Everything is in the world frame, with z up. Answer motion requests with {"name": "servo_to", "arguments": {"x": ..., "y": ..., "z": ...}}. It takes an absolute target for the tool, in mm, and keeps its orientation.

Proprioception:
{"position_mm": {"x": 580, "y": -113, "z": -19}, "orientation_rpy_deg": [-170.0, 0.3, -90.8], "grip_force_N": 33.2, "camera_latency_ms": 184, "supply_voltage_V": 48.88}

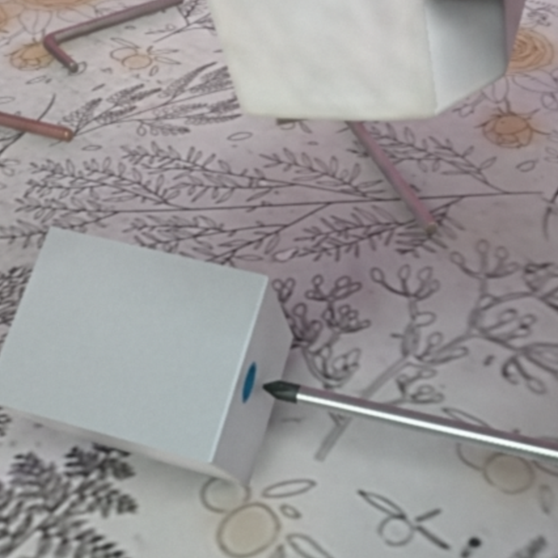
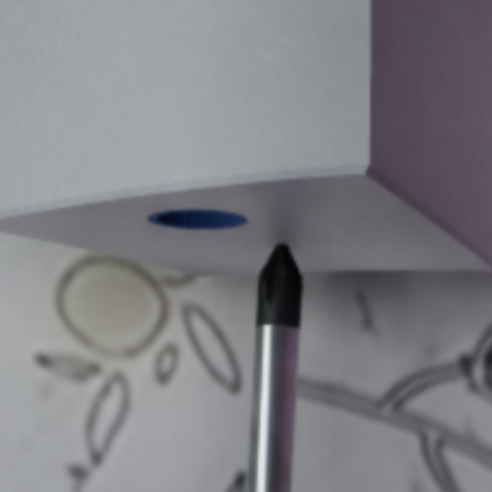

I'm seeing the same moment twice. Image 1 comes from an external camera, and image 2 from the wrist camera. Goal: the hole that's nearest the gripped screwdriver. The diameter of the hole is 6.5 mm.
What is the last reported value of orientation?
[-170.0, 0.3, -90.8]
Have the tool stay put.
{"name": "servo_to", "arguments": {"x": 580, "y": -113, "z": -19}}
